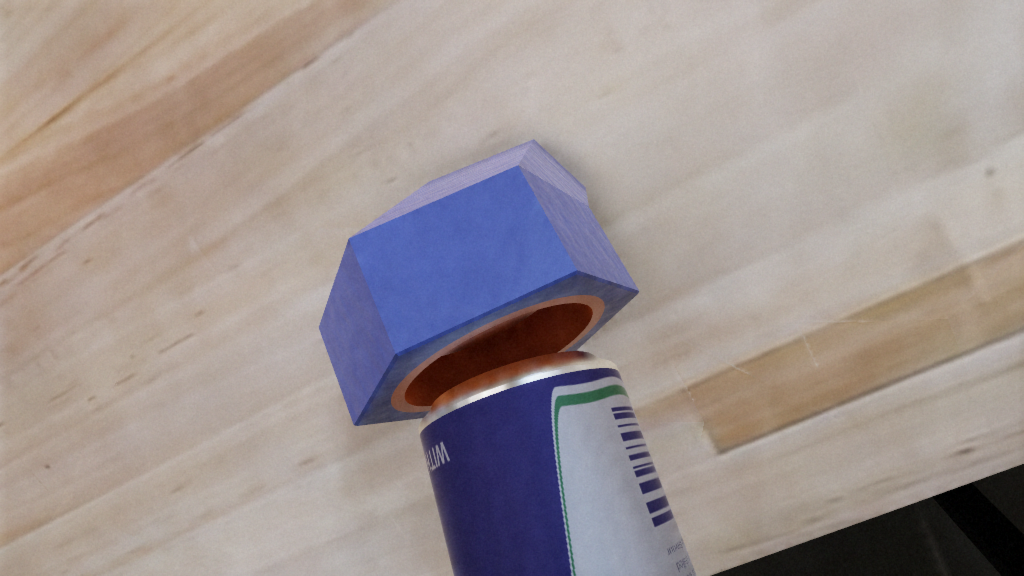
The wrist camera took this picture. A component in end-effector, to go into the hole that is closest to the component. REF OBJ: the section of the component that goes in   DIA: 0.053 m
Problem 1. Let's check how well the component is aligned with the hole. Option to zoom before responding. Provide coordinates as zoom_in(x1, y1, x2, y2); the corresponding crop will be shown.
zoom_in(280, 176, 680, 576)
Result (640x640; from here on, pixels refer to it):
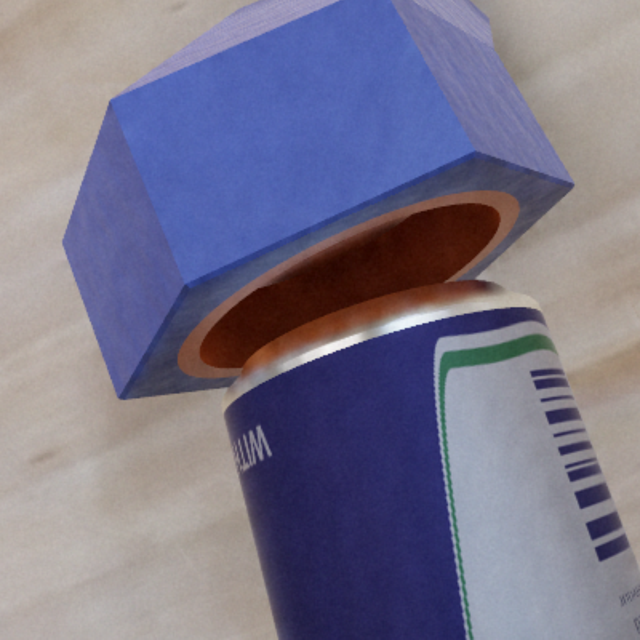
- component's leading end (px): (374, 331)
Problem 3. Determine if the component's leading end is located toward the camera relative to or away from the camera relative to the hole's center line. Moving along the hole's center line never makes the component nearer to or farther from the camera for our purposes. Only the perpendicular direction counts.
toward
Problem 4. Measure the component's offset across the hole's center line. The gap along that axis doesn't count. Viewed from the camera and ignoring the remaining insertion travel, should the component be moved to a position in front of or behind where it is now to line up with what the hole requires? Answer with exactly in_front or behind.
behind
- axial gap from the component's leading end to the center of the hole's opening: 8.5 mm
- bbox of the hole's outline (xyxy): [199, 204, 500, 368]
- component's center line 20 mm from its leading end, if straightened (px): (429, 446)
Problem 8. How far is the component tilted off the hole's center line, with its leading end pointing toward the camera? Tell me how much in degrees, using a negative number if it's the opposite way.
0.3
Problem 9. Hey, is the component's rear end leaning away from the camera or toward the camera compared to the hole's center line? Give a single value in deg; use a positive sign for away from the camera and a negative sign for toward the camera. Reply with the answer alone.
0.3
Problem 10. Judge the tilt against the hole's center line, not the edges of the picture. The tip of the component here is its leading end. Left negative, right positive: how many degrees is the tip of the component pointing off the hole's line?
8.3°
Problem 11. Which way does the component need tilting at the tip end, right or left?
Left
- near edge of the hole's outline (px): (332, 245)
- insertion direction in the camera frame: [-0.42, -0.83, 0.35]
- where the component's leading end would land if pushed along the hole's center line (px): (352, 286)
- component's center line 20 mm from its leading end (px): (412, 453)
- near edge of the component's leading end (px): (359, 300)
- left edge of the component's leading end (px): (241, 374)
